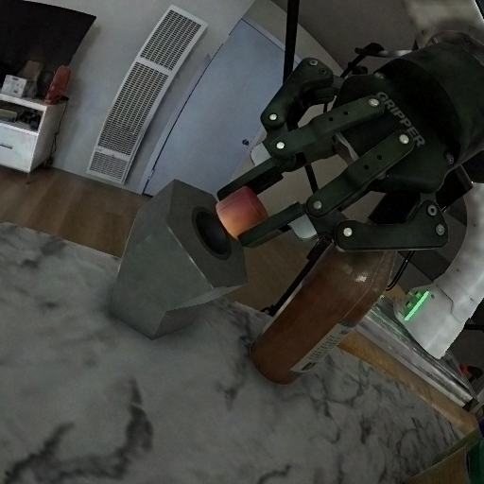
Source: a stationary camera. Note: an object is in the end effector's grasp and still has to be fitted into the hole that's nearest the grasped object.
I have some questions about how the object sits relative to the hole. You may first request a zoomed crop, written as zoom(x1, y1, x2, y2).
zoom(170, 170, 290, 290)
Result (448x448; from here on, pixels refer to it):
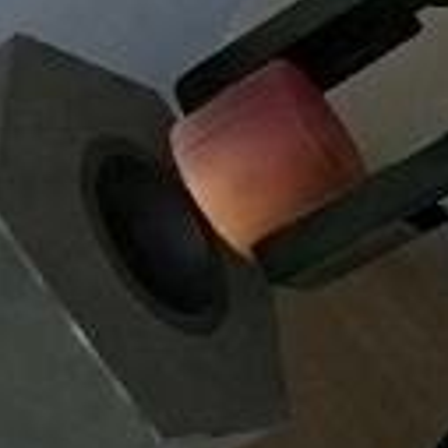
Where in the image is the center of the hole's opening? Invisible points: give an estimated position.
x=158, y=232
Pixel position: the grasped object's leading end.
x=221, y=192
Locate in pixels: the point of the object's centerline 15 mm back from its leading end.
x=303, y=139
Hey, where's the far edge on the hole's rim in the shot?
x=191, y=212
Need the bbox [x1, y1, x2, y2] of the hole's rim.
[96, 153, 215, 314]
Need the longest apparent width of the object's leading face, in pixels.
165 px
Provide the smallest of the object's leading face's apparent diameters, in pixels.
51 px
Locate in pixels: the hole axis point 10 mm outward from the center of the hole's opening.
x=209, y=201
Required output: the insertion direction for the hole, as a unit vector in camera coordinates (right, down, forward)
[-0.81, 0.45, 0.38]
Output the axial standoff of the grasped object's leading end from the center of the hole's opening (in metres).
0.0123 m
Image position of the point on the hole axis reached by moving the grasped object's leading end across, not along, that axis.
x=221, y=194
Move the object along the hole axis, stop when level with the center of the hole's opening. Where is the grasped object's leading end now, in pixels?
x=159, y=230
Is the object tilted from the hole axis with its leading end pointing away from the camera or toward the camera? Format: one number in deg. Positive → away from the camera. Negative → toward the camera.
-4.4
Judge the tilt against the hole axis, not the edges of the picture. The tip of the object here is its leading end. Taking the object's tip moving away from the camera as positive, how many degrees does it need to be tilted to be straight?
4.4°
